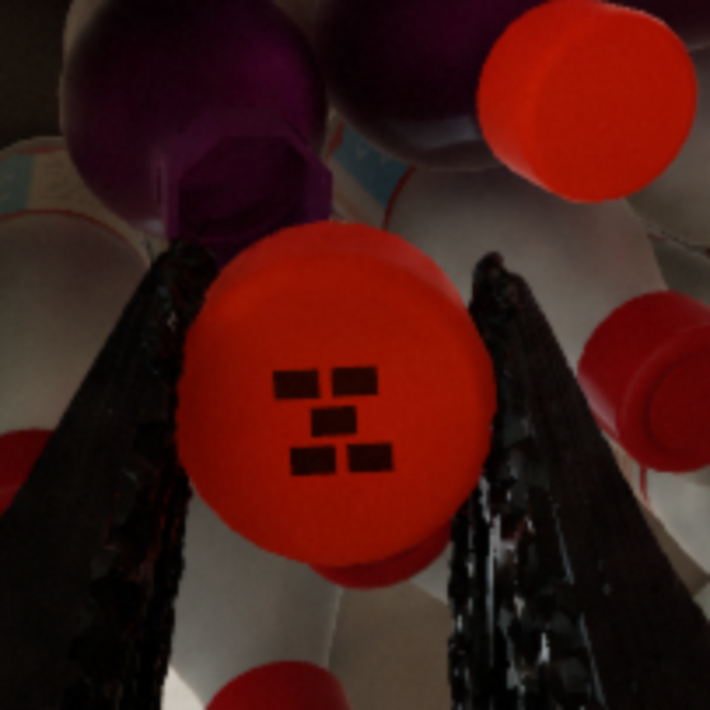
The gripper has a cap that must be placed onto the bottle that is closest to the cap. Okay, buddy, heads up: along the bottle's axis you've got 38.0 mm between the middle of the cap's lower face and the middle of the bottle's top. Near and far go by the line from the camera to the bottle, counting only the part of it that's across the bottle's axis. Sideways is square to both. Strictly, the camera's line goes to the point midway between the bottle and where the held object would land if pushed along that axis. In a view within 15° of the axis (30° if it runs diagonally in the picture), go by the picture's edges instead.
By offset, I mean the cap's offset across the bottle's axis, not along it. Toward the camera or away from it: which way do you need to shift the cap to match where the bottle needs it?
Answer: Toward
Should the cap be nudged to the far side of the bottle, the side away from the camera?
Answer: No
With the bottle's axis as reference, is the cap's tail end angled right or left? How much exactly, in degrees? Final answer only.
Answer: Left, 8°
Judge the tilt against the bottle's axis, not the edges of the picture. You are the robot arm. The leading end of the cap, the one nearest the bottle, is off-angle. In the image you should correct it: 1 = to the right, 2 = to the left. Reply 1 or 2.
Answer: 2
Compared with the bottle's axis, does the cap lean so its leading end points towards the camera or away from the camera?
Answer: Away
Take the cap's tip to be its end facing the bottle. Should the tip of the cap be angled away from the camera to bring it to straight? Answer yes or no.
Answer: no
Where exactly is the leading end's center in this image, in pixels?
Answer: [332, 363]
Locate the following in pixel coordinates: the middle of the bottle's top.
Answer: [251, 207]
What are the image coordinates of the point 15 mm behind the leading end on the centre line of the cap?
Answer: [333, 416]
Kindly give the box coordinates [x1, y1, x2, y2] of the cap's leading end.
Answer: [187, 220, 477, 500]
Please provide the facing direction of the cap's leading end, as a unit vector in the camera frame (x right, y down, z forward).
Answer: [0.02, -0.15, 0.99]
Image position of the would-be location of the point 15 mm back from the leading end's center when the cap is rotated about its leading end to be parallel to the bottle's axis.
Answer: [374, 441]
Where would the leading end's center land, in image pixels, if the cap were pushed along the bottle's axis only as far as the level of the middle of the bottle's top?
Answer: [263, 240]
